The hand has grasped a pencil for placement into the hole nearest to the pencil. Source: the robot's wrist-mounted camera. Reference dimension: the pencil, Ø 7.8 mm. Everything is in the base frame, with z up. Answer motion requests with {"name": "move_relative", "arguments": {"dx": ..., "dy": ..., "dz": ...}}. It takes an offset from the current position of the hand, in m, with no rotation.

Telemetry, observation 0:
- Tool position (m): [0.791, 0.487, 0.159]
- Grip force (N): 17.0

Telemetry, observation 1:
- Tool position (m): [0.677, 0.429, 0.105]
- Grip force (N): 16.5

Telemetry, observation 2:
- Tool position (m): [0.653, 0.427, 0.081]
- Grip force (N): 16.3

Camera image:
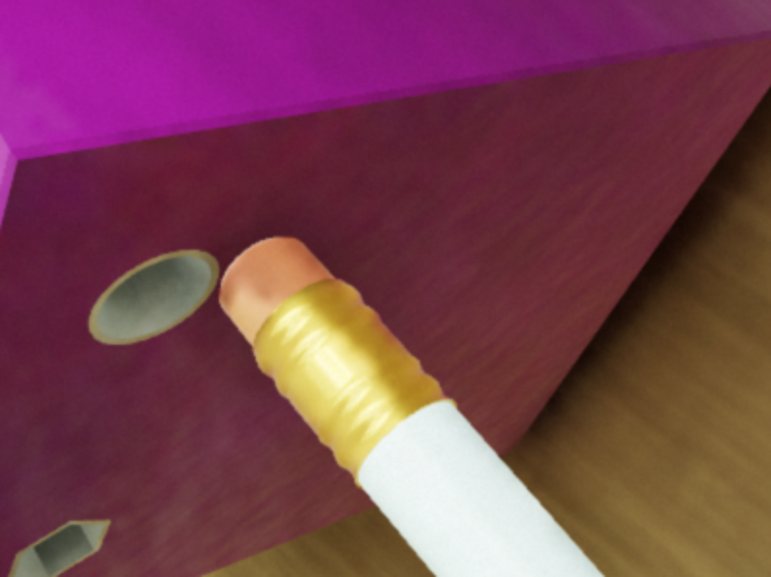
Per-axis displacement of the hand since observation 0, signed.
[-0.138, -0.060, -0.078]
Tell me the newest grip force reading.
16.3 N
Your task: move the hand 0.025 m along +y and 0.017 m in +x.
{"name": "move_relative", "arguments": {"dx": 0.017, "dy": 0.025, "dz": 0.000}}
